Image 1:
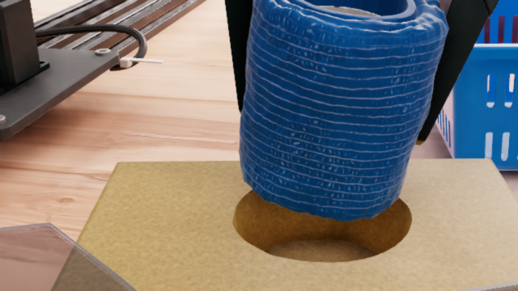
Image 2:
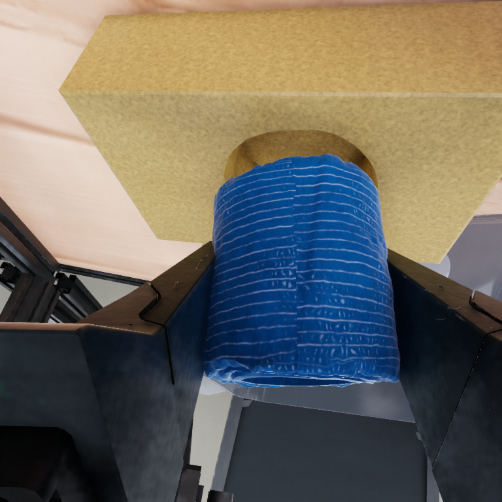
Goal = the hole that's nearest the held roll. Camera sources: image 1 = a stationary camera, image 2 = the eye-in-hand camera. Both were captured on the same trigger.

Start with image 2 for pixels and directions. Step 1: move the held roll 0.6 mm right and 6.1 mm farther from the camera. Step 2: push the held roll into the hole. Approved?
Not yet. Swing the held roll's rear end 8 degrees left and 6 degrees closer to the camera, pivoting on its leading end. Then make that move, and guide it straight in.
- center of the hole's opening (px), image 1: (320,212)
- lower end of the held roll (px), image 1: (320,174)
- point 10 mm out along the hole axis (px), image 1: (321,182)
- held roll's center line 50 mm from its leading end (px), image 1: (348,12)
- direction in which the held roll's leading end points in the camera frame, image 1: [-0.10, 0.86, 0.51]
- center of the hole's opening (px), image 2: (297,186)
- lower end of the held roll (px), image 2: (293,197)
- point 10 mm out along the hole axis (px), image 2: (293,210)
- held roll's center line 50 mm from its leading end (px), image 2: (297,364)
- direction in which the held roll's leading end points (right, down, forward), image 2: [0.03, -0.92, 0.39]
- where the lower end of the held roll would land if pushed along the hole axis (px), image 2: (296,174)
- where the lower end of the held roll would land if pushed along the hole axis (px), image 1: (319,202)
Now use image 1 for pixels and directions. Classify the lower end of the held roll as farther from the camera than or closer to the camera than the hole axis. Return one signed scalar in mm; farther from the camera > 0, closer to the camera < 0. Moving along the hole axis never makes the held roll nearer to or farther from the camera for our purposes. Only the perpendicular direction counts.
+6.1
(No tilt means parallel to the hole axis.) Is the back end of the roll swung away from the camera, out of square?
No
